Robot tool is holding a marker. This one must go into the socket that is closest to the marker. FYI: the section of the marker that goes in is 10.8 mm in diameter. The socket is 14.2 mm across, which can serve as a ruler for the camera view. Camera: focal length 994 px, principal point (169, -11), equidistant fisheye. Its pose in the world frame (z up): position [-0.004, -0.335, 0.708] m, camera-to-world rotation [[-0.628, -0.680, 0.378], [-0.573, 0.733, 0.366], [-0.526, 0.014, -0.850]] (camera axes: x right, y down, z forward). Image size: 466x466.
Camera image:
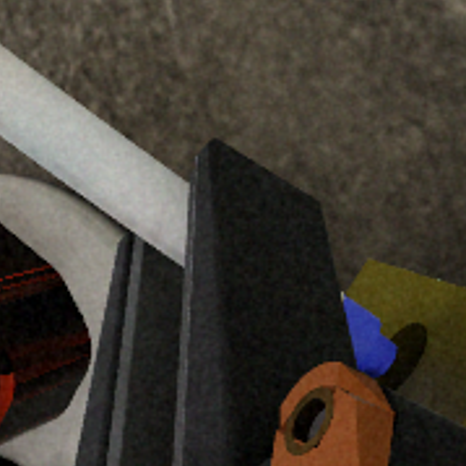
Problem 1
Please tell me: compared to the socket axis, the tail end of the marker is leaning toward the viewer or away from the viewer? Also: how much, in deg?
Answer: 0°

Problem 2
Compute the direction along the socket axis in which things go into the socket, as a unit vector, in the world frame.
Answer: [-0.89, 0.00, -0.46]

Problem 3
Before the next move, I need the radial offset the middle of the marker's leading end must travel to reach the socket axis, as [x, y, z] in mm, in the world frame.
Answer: [0.0, -1.6, 0.1]

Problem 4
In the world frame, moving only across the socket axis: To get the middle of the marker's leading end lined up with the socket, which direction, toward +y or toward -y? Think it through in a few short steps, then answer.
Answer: Move toward the bottom of the picture ≈ -1.3 mm, along [-0.24, 0.85, 0.47]
Move away from the viewer ≈ -0.9 mm, along [0.39, 0.53, -0.75]
y: -1.3 × 0.85 + -0.9 × 0.53 = -1.6 mm
Final answer: -y

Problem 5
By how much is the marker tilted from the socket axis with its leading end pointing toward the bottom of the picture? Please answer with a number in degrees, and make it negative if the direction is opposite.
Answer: 0

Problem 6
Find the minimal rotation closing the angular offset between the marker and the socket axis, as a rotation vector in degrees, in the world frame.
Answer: [0, 0, 0]

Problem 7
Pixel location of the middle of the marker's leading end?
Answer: (383, 360)

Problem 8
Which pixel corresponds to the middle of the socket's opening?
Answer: (396, 359)

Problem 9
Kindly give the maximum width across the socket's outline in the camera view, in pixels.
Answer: 89 px

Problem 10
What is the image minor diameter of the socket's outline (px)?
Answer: 38 px

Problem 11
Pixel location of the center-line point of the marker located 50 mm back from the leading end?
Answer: (132, 187)

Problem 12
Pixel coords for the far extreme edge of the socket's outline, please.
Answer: (381, 349)

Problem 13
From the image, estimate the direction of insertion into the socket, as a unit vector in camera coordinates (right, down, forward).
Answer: [0.80, 0.60, 0.06]

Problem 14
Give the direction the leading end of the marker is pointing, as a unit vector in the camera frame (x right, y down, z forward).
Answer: [0.80, 0.60, 0.06]

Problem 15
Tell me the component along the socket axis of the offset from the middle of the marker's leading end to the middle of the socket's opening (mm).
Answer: 1.5 mm

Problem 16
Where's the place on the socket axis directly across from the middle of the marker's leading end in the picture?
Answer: (389, 355)

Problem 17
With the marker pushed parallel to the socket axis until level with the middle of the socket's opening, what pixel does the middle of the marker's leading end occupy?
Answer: (390, 365)
